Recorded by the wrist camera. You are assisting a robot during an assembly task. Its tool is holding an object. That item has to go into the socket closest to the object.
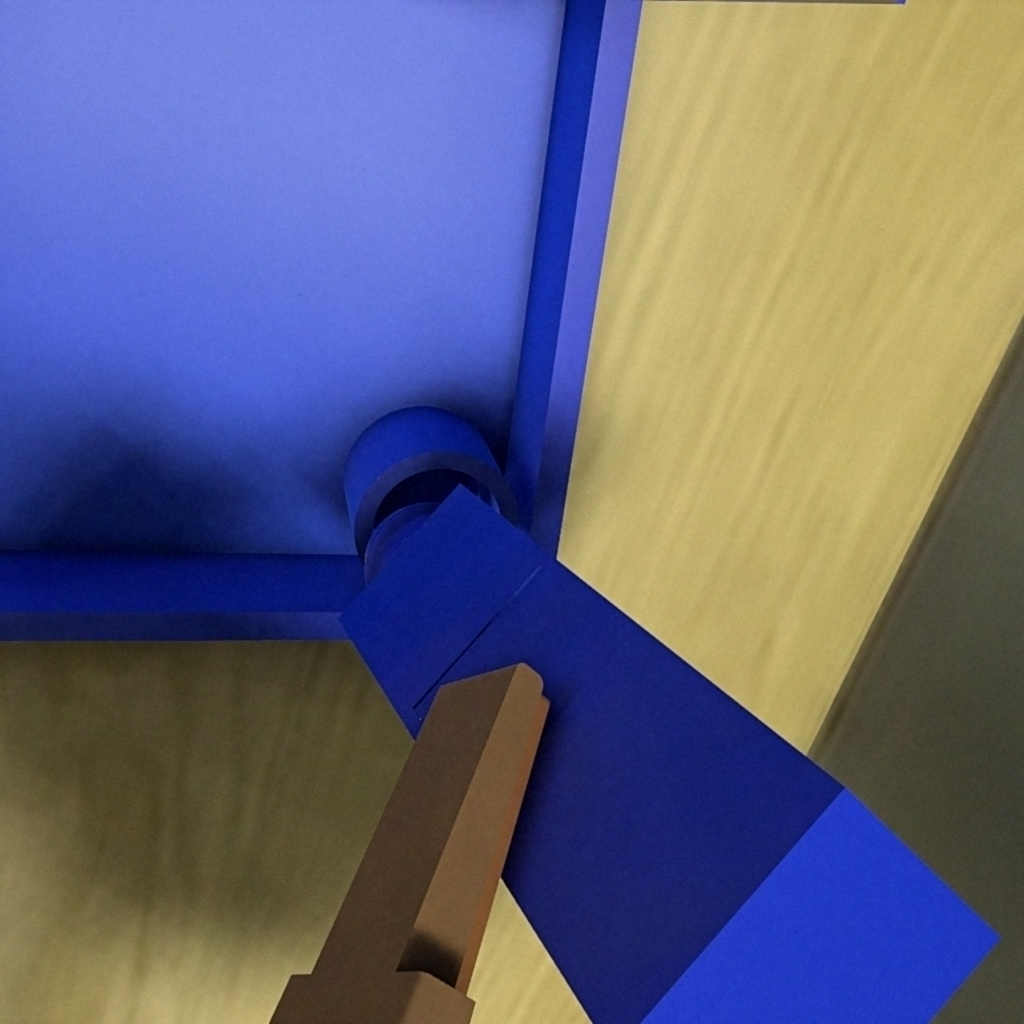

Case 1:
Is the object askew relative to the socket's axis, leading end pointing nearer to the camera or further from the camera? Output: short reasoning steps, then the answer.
Leading end at (417, 555)
50 mm back along its center line: (516, 662)
If it were straight, that would be at (463, 706)
The difference has a component of 20.2 px nearer to the camera
At about 5.6 px/mm, that's 20.2 / 5.6 = 3.6 mm
Its rear end leans asin(3.6 / 50) = 4° that way, so its leading end points further from the camera
Answer: further
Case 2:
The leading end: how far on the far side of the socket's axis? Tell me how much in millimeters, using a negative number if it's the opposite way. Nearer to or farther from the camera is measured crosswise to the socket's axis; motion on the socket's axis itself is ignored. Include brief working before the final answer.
Leading end at (417, 555), socket at (437, 528)
Gap along the axis ≈ 4.0 mm
Pushed straight in, it lands at (414, 545)
Its miss has a component of 8.9 px further from the camera
Scale that way ≈ 4.68 px/mm
Offset = 8.9 / 4.68 = 1.9 mm
Answer: 1.9
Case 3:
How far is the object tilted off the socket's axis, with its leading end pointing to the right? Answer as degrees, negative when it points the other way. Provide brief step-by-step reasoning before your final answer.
Leading end at (417, 555)
50 mm back along its center line: (516, 662)
If it were straight, that would be at (463, 706)
The difference has a component of 64.6 px to the right
At about 6.8 px/mm, that's 64.6 / 6.8 = 9.5 mm
Its rear end leans asin(9.5 / 50) = 11° that way, so its leading end points to the left
Answer: -11
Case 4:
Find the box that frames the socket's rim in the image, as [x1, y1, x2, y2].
[373, 468, 500, 585]
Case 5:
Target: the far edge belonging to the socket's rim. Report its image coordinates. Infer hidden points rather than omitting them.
(454, 582)
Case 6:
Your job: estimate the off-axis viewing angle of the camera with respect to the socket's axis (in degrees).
27 degrees
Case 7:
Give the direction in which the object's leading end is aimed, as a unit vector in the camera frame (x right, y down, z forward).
[-0.37, -0.28, 0.89]
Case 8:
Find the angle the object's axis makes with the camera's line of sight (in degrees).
26 degrees
